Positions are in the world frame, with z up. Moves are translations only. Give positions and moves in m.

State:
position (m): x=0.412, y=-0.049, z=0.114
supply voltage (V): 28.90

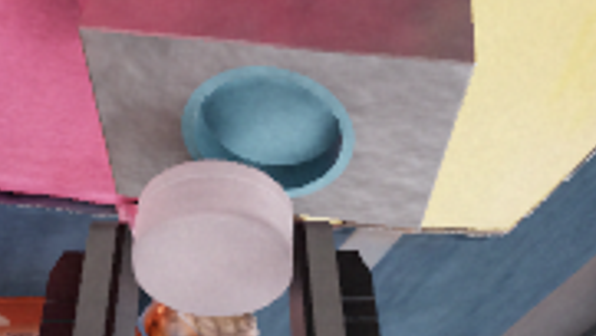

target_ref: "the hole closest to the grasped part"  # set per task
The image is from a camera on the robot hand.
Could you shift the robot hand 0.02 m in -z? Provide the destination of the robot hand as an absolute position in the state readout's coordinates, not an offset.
x=0.412, y=-0.049, z=0.094
